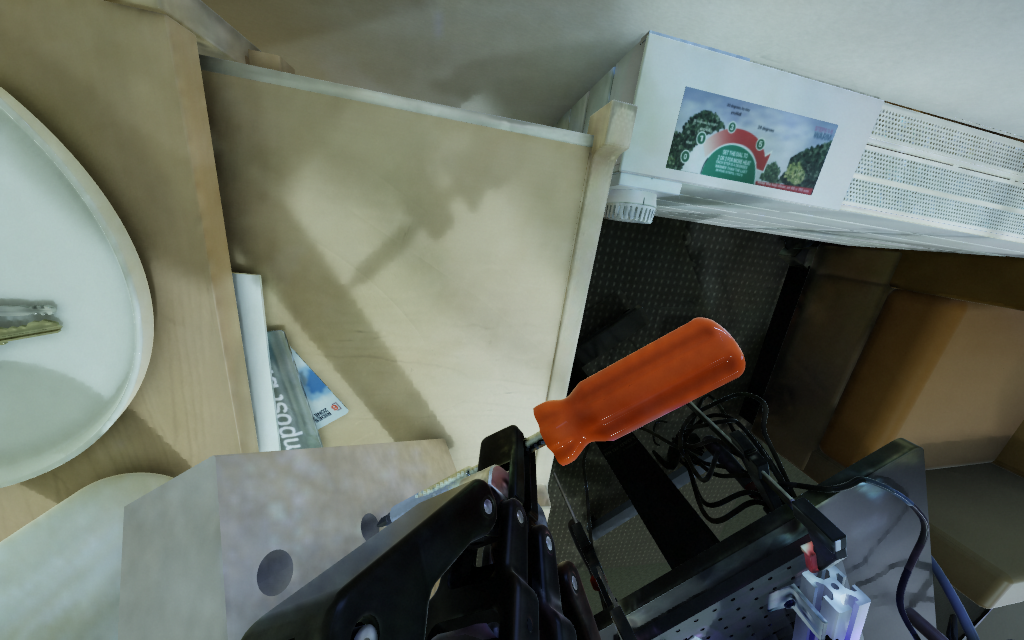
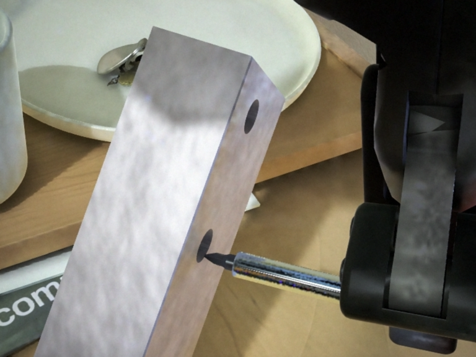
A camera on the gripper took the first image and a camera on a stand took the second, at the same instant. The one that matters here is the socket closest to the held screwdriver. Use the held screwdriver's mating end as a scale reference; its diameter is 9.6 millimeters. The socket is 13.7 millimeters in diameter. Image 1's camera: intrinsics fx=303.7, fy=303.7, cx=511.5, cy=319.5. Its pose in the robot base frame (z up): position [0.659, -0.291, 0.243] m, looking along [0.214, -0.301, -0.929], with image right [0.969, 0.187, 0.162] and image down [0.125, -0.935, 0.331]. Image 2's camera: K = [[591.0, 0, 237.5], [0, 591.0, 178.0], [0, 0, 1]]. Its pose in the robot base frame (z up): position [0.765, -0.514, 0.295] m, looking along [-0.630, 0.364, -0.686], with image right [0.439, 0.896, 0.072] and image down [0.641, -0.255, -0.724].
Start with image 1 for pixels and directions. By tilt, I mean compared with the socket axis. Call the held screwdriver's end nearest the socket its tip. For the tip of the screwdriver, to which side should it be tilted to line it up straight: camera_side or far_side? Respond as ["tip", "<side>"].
["tip", "camera_side"]
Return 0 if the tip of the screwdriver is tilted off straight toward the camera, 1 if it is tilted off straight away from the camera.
1
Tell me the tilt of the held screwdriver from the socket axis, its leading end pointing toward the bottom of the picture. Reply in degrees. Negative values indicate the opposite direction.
-1
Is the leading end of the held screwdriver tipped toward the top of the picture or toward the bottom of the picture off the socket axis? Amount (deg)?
up, 1°
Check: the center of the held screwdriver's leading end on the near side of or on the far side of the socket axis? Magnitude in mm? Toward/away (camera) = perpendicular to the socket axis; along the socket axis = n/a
far side, 3.4 mm
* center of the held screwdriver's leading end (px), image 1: [377, 525]
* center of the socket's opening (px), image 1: [370, 527]
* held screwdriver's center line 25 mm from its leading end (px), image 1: [415, 505]
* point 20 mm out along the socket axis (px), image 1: [404, 508]
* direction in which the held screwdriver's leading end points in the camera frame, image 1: [-0.84, 0.52, 0.16]
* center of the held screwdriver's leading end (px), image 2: [204, 255]
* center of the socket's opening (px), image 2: [204, 245]
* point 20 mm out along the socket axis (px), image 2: [253, 265]
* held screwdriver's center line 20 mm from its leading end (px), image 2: [254, 268]
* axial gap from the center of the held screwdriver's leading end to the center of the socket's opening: 1.4 mm
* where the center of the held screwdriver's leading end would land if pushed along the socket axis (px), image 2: [201, 254]
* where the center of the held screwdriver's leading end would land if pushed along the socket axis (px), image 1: [375, 527]
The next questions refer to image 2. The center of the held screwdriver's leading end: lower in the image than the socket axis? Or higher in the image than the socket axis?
lower
